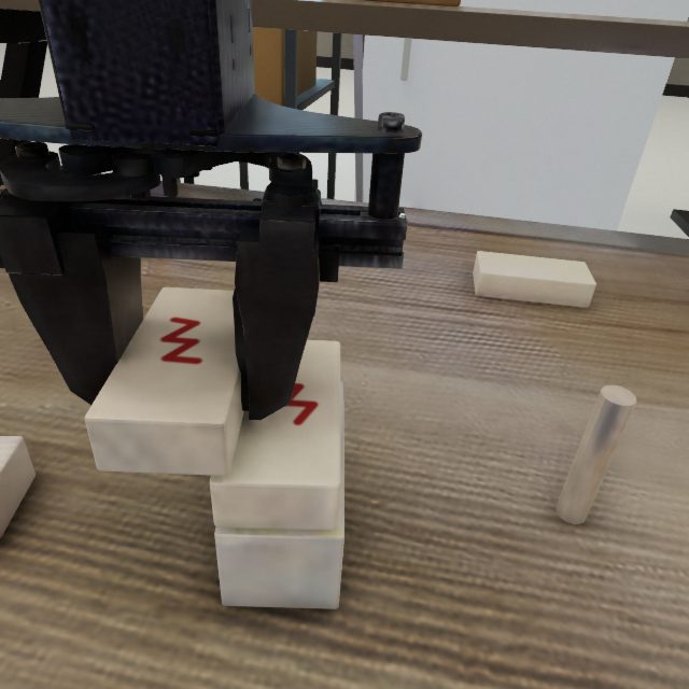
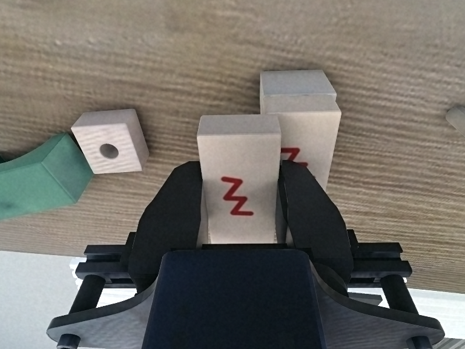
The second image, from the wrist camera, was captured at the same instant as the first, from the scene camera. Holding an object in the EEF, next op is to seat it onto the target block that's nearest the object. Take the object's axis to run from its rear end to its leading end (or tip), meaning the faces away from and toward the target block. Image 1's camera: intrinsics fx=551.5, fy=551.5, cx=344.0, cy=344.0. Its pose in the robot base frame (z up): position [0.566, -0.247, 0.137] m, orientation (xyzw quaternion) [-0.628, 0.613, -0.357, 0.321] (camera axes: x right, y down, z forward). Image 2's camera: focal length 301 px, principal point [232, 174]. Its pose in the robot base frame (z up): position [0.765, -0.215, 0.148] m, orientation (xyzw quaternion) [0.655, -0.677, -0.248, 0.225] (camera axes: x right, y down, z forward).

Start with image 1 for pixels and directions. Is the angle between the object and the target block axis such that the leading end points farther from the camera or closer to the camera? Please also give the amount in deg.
0 degrees
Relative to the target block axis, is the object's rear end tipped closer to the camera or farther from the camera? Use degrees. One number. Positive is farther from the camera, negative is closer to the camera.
0
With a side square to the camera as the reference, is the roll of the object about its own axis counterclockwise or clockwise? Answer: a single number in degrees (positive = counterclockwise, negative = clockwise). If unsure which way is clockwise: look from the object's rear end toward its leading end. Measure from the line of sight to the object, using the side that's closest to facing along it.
-16
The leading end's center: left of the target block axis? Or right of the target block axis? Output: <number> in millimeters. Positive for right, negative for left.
-23.9
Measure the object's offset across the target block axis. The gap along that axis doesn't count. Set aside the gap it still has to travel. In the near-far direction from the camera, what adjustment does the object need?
Move it nearer the camera.
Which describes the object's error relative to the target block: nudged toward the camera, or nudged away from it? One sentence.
It's nudged away from the camera.
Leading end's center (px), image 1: [193, 391]
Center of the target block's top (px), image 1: [286, 398]
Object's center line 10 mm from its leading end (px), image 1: [189, 359]
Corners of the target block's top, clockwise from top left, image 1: [246, 335], [341, 339], [342, 487], [206, 482]
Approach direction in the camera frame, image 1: [-0.05, 0.84, 0.54]
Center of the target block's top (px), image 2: [296, 174]
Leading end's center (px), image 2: [240, 175]
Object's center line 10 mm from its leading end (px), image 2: [240, 190]
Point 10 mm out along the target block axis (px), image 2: [299, 190]
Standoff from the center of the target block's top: 0.7 mm
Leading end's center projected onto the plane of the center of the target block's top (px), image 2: [240, 174]
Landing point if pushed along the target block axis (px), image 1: [193, 393]
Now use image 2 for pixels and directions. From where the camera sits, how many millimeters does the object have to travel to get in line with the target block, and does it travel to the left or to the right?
24.2 mm, to the right
